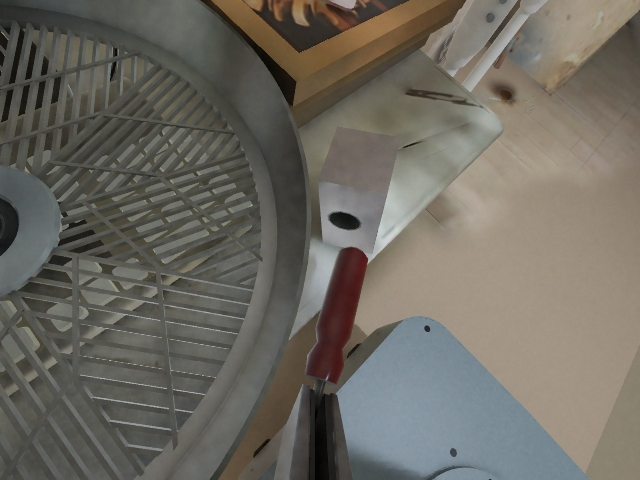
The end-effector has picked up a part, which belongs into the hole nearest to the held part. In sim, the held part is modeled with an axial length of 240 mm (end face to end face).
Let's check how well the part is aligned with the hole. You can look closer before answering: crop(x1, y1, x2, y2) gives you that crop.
crop(280, 190, 480, 390)
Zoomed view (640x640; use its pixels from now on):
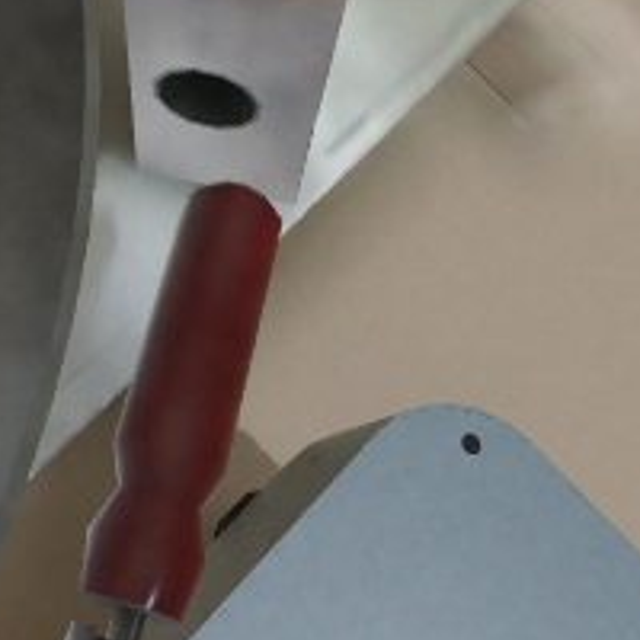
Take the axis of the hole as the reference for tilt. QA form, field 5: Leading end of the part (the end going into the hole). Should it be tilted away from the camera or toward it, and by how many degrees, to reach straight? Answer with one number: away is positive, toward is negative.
-4.6°
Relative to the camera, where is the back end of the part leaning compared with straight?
Toward the camera
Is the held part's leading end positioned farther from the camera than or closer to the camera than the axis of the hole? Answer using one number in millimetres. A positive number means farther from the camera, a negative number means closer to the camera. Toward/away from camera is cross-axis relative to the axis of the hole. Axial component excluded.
2.5
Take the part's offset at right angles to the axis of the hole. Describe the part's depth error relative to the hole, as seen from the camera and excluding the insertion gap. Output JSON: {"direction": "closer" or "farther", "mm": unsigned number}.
{"direction": "farther", "mm": 2.5}
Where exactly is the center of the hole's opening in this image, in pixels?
(205, 100)
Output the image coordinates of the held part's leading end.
(236, 199)
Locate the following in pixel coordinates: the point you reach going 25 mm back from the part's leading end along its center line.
(208, 308)
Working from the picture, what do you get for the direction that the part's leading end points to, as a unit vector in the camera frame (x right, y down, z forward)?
[0.27, -0.82, 0.50]
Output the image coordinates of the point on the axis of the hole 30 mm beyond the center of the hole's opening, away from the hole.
(168, 226)
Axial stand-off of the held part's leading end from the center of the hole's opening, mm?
19.1 mm
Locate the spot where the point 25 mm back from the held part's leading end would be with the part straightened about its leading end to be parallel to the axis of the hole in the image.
(206, 312)
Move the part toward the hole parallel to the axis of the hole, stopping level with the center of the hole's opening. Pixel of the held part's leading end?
(257, 120)
